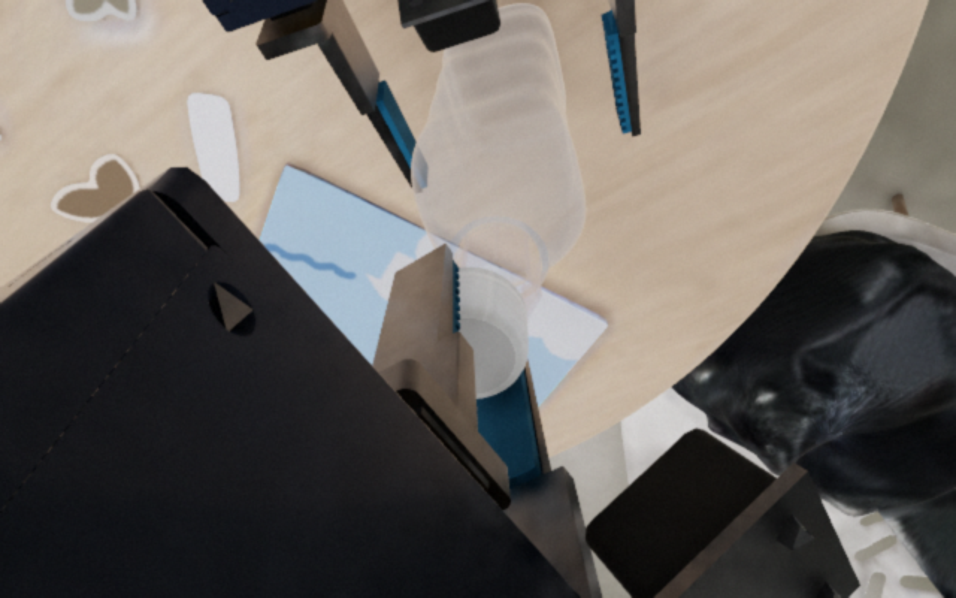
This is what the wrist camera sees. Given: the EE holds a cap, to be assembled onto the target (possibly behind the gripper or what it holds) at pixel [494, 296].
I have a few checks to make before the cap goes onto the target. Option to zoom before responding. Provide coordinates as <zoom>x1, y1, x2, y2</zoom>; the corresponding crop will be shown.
<zoom>350, 220, 560, 430</zoom>
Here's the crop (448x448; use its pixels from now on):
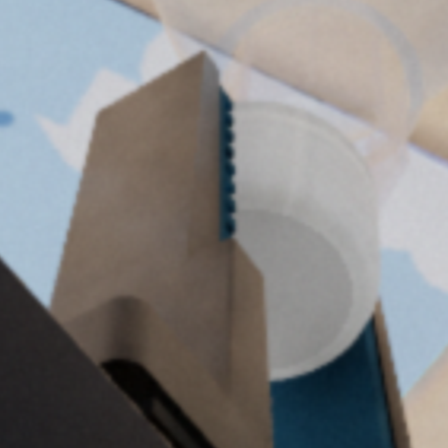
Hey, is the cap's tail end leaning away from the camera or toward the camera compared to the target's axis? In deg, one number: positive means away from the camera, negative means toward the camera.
-5
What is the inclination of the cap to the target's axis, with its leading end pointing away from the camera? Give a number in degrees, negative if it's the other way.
5
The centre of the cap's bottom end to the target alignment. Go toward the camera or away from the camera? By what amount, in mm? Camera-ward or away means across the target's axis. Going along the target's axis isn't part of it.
toward, 3 mm
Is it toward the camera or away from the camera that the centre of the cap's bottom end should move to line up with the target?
toward
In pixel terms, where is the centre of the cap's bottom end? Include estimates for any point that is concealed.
(258, 193)
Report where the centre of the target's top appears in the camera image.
(309, 162)
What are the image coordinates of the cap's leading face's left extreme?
(143, 185)
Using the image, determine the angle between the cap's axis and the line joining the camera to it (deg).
35 degrees
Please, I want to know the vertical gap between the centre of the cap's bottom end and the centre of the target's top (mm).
4 mm
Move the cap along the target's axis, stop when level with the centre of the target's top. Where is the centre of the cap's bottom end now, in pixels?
(259, 173)
